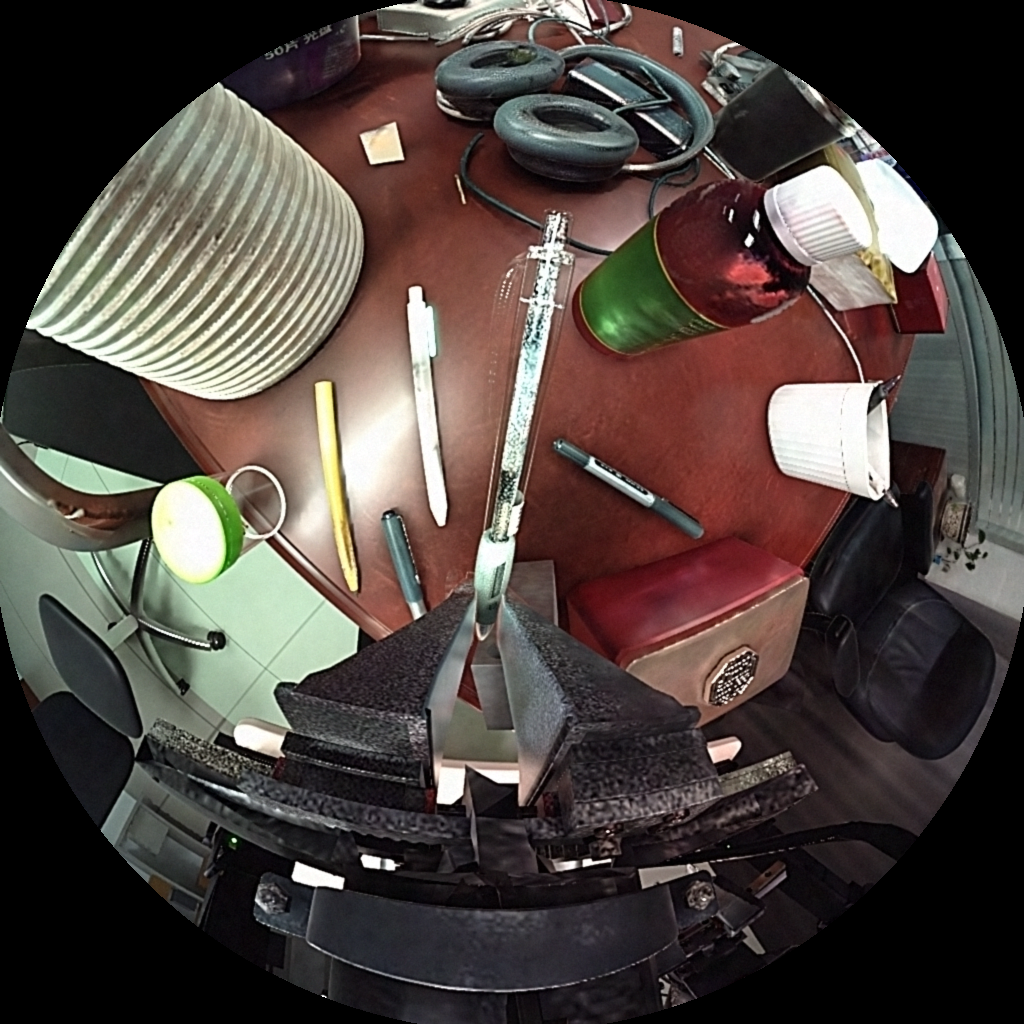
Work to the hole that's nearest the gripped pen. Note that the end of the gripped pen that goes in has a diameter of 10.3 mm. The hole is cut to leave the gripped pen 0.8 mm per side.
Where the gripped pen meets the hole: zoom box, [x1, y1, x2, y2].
[410, 510, 570, 670]
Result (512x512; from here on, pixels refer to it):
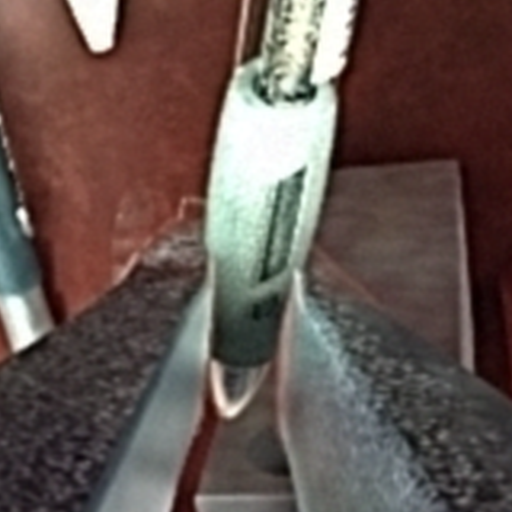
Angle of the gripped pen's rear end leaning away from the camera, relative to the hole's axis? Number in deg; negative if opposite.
-25
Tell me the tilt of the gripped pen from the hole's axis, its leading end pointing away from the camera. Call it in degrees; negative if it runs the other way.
25
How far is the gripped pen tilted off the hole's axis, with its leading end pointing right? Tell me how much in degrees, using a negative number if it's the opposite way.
-12
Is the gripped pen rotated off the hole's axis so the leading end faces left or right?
left
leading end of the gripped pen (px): (227, 411)
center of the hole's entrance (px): (291, 447)
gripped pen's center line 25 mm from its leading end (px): (247, 293)
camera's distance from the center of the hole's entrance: 15.2 cm
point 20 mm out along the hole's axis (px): (268, 317)
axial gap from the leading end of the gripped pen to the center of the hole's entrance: 7 mm
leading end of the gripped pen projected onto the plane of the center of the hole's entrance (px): (235, 453)
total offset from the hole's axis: 7 mm
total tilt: 27°
